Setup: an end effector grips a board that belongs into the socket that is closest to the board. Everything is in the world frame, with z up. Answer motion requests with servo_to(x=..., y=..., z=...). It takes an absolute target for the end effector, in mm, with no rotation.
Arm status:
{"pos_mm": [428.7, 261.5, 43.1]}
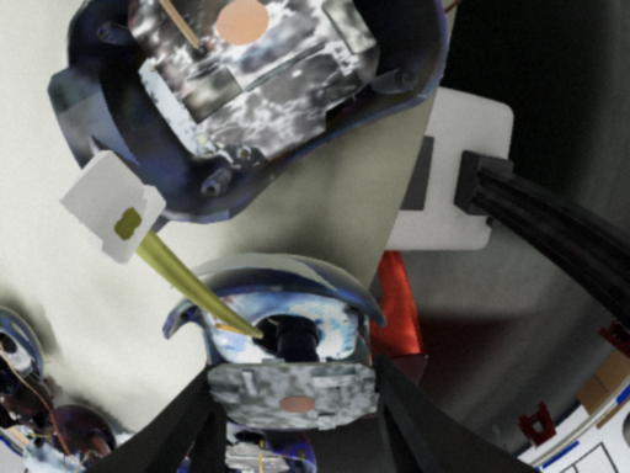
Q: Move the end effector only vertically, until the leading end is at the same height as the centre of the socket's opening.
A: servo_to(x=428.7, y=261.5, z=42.8)
